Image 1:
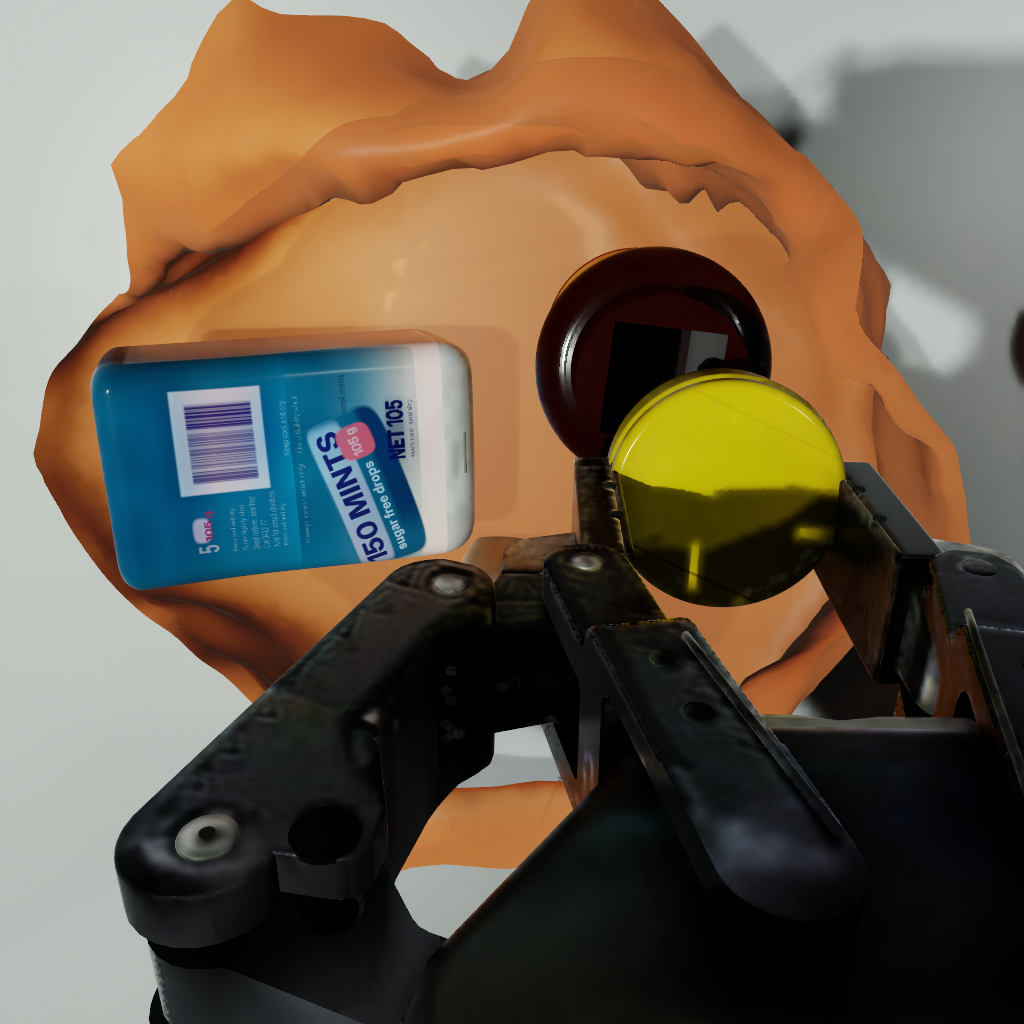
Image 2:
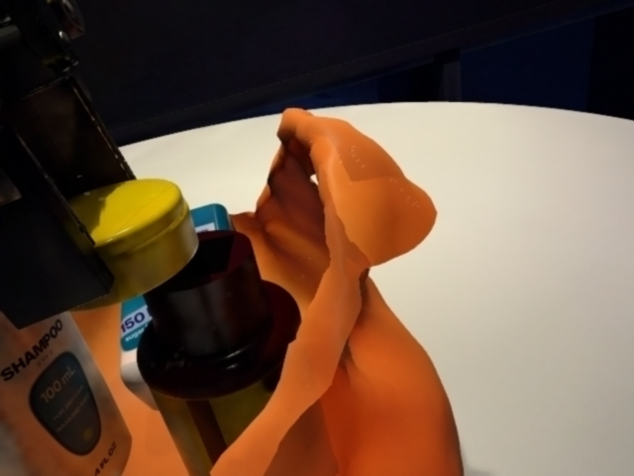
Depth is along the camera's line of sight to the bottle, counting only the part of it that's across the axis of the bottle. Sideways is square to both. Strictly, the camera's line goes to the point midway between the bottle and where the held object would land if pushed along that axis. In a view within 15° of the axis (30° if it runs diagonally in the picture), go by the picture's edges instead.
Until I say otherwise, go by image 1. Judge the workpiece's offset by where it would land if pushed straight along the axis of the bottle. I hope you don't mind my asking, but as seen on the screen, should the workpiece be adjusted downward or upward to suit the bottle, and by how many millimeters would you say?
Upward, 16 mm
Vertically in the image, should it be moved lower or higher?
Higher
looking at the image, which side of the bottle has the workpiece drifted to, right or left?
right
